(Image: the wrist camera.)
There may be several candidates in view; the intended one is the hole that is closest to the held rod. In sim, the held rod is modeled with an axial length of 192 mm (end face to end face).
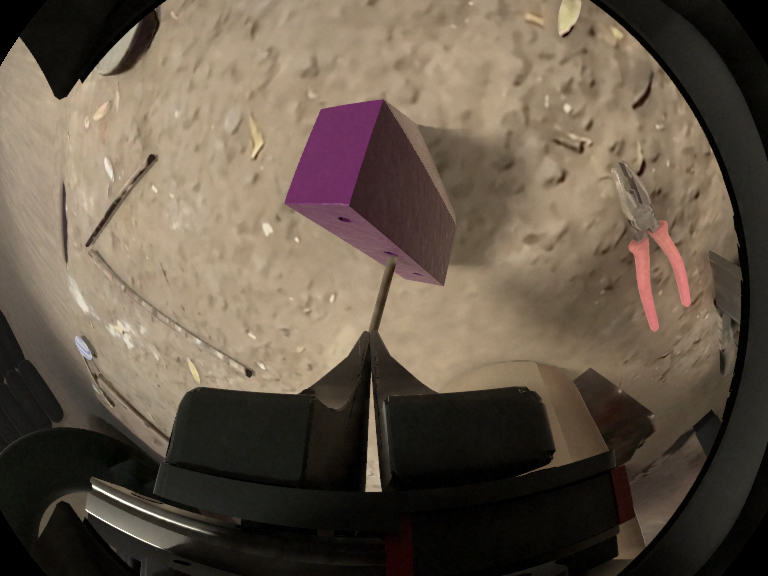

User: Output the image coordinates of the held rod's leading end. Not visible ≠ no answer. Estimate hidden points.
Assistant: [393, 257]
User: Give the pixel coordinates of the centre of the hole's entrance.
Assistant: [389, 253]
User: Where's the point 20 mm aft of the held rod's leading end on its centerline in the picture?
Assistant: [382, 295]
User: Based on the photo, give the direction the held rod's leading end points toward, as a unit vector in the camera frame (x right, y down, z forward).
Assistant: [0.26, -0.96, -0.05]
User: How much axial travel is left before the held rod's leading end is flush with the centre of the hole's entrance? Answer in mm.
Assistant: 1 mm
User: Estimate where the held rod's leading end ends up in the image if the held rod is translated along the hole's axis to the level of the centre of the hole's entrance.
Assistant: [393, 255]
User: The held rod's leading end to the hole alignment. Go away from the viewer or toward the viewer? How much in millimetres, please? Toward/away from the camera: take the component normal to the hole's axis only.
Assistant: Hard to tell from this view: probably between 8 mm toward and 2 mm away. I'd look again from closer, or from another side.
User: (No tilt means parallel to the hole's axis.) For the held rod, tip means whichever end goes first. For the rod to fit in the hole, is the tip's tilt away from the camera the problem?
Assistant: No
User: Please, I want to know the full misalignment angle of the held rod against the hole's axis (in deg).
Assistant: 9
